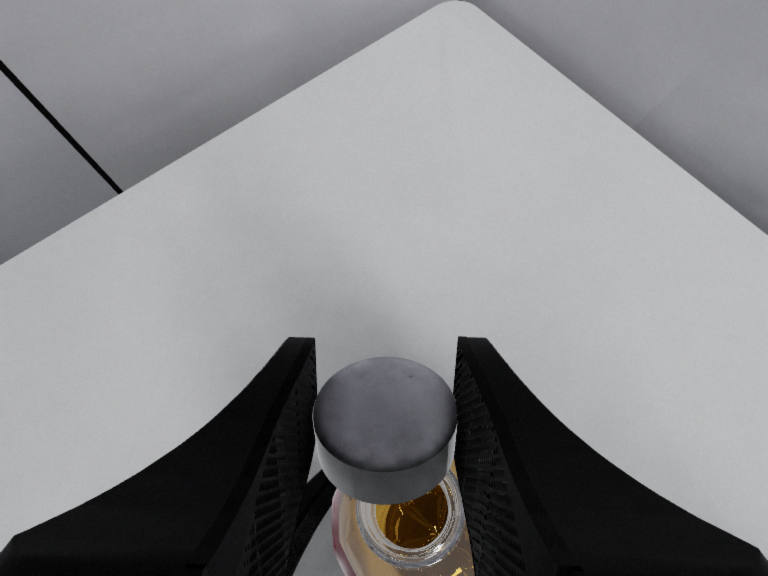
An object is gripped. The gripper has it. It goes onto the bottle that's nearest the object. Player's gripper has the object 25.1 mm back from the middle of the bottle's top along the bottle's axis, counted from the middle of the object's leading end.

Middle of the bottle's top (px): (406, 501)
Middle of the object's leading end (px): (386, 443)
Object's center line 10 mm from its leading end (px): (385, 413)
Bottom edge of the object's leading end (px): (385, 505)
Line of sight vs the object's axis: 37°
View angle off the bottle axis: 7°
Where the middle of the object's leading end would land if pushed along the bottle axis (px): (397, 460)

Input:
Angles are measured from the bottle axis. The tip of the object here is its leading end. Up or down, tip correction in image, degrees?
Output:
Up 27°

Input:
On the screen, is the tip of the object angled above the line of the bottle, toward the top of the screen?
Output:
No

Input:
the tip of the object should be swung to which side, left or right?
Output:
right

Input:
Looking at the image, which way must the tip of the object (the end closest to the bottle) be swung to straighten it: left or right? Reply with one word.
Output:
right

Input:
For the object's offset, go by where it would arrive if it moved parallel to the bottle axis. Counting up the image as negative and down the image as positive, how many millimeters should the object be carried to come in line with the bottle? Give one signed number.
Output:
+9.9 mm

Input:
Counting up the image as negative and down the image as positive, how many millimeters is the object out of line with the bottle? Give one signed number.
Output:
-9.9 mm
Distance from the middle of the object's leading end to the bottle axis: 10.1 mm
